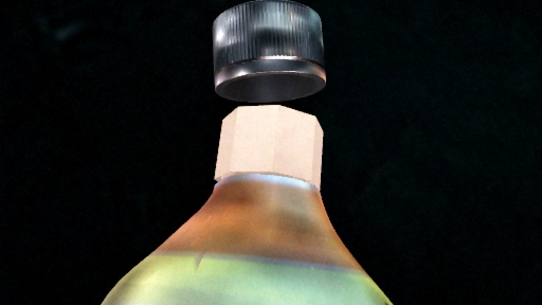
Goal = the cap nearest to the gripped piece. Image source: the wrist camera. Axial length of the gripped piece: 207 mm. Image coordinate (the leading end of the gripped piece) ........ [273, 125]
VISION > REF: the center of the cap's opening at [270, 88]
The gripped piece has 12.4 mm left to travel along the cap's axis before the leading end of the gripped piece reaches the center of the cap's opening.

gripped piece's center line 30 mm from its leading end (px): [260, 248]
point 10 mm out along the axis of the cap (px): [272, 123]
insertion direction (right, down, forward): [-0.06, -0.99, 0.11]
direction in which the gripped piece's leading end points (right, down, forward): [0.10, -0.95, 0.30]
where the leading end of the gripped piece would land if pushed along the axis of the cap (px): [270, 77]
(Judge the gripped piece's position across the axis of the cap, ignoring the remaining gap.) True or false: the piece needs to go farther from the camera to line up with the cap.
True
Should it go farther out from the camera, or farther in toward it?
Farther out from the camera, 11 mm.
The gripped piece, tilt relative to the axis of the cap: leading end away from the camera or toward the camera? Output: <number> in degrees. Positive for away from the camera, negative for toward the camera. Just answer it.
11.7
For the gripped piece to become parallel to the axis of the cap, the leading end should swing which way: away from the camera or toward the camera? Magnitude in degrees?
toward, 11.7°
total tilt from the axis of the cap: 14.5°
